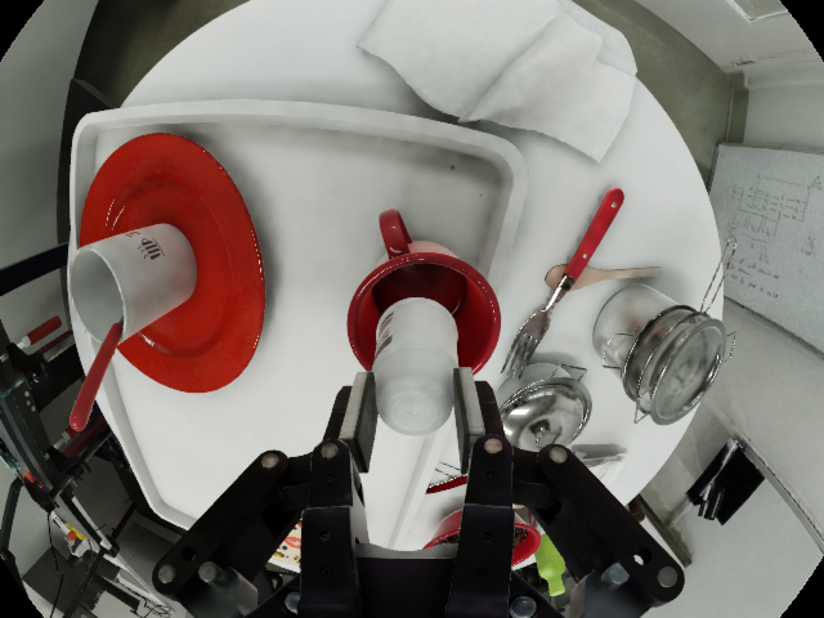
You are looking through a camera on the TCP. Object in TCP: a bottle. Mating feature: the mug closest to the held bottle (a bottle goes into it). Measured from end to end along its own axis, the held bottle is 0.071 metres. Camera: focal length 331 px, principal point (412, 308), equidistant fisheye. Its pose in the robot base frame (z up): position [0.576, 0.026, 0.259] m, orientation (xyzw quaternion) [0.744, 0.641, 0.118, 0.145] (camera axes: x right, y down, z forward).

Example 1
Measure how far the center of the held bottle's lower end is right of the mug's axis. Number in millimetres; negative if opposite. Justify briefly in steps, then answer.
Leading end at (417, 335), mug at (425, 331)
Gap along the axis ≈ 6.6 mm
Pushed straight in, it lands at (416, 330)
Its miss has a component of 8.3 px left
Scale that way ≈ 1.72 px/mm
Offset = 8.3 / 1.72 = 4.8 mm
Answer: -4.8
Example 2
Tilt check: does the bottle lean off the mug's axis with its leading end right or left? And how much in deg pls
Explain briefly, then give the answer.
Leading end at (417, 335)
50 mm back along its center line: (415, 384)
If it were straight, that would be at (417, 387)
The difference has a component of 2.0 px left
At about 2.34 px/mm, that's 2.0 / 2.34 = 0.9 mm
Its back end leans asin(0.9 / 50) = 1° that way, so its leading end points right
Answer: 1° right
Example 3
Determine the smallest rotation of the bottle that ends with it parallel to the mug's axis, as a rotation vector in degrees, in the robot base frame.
[-1, 2, 0]
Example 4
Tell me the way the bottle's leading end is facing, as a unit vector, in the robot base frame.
[0.03, 0.01, -1.00]
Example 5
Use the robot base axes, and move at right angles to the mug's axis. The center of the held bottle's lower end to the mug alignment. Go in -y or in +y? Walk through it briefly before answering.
Move right ≈ 4.8 mm, along [0.11, 0.99, 0.00]
Move away from the camera ≈ 0.6 mm, along [0.99, -0.11, 0.00]
y: 4.8 × 0.99 + 0.6 × -0.11 = 4.7 mm
Answer: +y
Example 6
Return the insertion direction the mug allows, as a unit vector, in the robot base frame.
[0.00, 0.00, -1.00]
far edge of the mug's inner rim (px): (426, 388)
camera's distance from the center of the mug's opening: 19.2 cm
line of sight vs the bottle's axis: 24°
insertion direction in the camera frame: [0.01, -0.37, 0.93]
